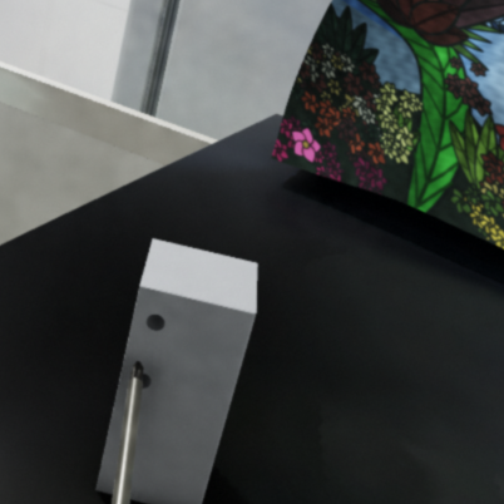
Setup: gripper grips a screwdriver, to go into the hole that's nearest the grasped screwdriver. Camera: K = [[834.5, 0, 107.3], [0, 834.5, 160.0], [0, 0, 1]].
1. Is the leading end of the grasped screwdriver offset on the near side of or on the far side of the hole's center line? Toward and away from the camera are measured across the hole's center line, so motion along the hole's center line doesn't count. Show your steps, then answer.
Leading end at (138, 362), hole at (142, 380)
Gap along the axis ≈ 1.0 mm
Pushed straight in, it lands at (138, 360)
Its miss has a component of 18.6 px to the near side
Scale that way ≈ 2.18 px/mm
Offset = 18.6 / 2.18 = 8.5 mm
=> Near side
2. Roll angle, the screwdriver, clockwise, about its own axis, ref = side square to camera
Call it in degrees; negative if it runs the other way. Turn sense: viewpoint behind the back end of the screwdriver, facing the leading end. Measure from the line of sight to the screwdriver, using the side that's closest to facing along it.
10
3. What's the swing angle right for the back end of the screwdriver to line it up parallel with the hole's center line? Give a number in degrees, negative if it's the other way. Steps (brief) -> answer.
Leading end at (138, 362)
50 mm back along its center line: (126, 456)
If it were straight, that would be at (116, 455)
The difference has a component of 10.1 px right
At about 3.16 px/mm, that's 10.1 / 3.16 = 3.2 mm
Its back end leans asin(3.2 / 50) = 4° that way, so its leading end points left
=> -4
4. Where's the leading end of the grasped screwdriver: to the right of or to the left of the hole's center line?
Left
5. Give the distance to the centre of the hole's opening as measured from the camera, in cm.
32.7 cm
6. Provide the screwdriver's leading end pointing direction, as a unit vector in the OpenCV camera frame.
[0.11, -0.38, 0.92]
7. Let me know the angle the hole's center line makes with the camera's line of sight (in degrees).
38
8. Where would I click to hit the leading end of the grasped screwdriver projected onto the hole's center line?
(141, 382)
